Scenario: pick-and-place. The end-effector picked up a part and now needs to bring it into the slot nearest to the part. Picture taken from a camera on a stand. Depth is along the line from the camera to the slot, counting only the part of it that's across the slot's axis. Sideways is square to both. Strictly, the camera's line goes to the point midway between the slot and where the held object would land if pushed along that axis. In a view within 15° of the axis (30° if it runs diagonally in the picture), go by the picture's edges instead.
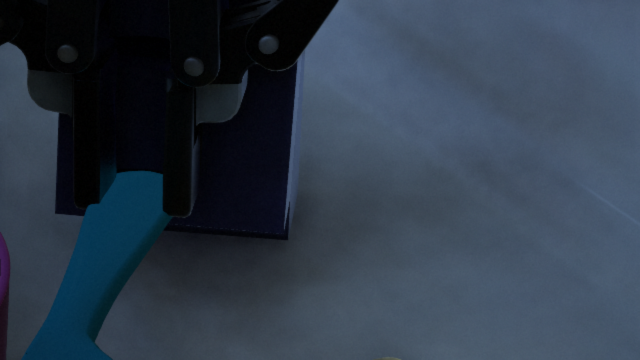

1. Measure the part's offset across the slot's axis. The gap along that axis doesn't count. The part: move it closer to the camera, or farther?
Farther
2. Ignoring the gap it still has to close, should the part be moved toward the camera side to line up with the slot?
No
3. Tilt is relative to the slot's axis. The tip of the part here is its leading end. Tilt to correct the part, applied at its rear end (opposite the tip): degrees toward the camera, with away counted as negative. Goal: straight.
5°
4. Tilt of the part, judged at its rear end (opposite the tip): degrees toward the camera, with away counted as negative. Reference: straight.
-5°
